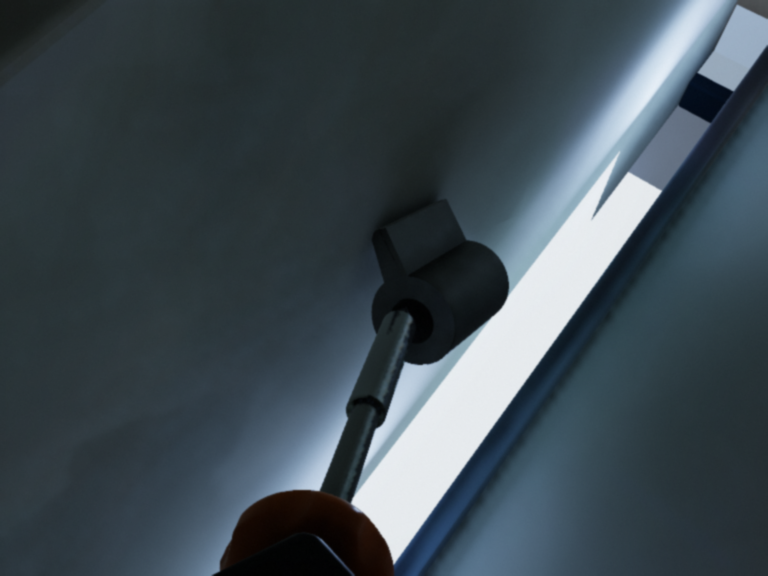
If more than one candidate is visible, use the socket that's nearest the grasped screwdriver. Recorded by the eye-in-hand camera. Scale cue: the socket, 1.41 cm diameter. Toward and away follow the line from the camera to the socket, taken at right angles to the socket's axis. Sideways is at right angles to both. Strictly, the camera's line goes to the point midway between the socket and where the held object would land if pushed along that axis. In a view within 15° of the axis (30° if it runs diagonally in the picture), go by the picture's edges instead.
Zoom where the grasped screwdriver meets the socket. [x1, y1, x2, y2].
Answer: [320, 250, 480, 410]
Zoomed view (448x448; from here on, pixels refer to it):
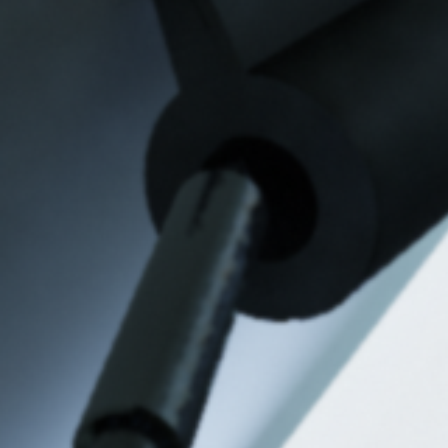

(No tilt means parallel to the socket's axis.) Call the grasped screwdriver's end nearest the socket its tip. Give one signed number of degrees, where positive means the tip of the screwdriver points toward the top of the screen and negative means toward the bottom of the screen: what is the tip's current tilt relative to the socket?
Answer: 15.3

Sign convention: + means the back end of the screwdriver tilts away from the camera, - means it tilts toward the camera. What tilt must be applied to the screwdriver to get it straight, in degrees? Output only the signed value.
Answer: +12.6

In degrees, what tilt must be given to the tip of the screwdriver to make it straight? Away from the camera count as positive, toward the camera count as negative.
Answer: -12.6°

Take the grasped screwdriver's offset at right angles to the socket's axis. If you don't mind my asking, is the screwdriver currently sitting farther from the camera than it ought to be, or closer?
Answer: closer

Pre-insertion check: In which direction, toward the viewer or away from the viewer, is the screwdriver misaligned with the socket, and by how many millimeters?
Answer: Toward the viewer, 2.9 mm

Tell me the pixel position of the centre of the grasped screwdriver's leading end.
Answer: (239, 164)

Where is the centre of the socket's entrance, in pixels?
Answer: (257, 199)

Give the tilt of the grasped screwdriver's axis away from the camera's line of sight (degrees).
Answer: 26.0°

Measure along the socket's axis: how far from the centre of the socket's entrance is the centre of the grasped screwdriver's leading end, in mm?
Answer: 3.4 mm

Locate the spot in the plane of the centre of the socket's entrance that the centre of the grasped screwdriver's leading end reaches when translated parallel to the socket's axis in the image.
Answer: (255, 154)
